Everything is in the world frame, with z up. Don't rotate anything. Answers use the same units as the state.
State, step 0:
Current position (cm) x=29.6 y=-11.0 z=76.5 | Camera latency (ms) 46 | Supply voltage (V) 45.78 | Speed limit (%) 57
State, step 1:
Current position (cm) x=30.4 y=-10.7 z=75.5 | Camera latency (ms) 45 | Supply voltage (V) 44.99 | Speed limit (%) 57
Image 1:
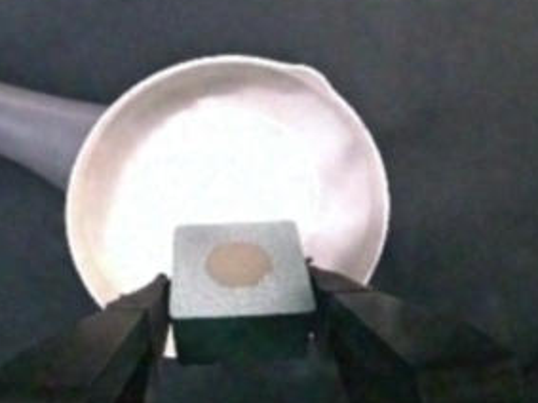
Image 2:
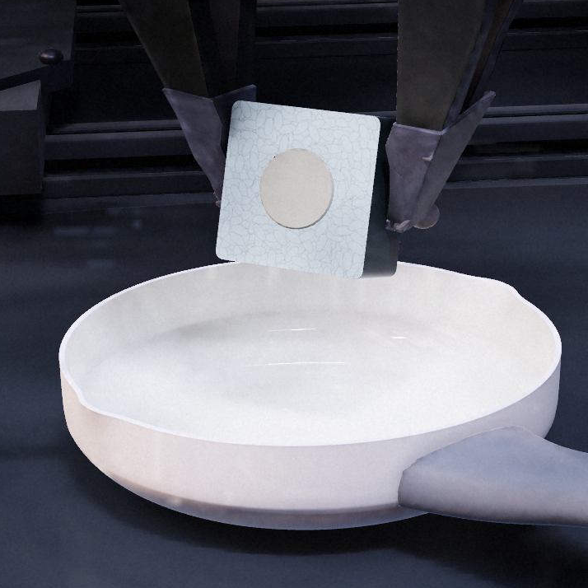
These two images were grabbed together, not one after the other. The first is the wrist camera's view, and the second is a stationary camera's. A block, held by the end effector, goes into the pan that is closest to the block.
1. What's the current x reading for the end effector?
30.4
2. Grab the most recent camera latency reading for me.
45 ms
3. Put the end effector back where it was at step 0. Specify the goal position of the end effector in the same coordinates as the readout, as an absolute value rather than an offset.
x=29.6 y=-11.0 z=76.5
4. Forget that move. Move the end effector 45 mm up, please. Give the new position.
x=30.4 y=-10.7 z=80.0
